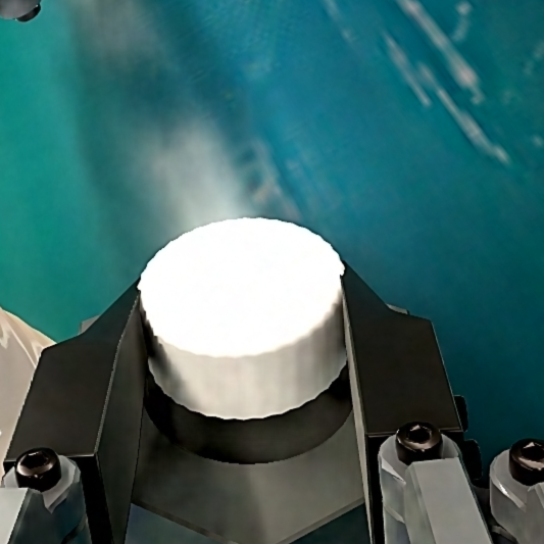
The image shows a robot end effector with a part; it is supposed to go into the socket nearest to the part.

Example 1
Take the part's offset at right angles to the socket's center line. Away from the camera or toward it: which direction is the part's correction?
Toward the camera.

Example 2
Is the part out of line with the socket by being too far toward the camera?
No

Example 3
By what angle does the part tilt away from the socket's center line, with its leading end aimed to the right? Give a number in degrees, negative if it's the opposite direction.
5

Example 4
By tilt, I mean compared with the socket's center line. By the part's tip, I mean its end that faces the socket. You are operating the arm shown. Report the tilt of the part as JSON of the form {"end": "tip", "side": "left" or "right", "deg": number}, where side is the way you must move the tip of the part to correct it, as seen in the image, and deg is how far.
{"end": "tip", "side": "left", "deg": 5}

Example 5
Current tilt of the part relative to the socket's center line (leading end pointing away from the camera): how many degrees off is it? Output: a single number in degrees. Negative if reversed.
2
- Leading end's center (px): (248, 343)
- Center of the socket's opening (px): (248, 381)
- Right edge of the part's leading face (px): (350, 335)
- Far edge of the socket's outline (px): (247, 312)
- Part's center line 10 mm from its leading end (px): (243, 300)
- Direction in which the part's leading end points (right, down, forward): [0.11, 0.85, 0.51]
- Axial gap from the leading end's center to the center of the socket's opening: 7.5 mm
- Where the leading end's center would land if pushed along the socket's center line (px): (249, 374)
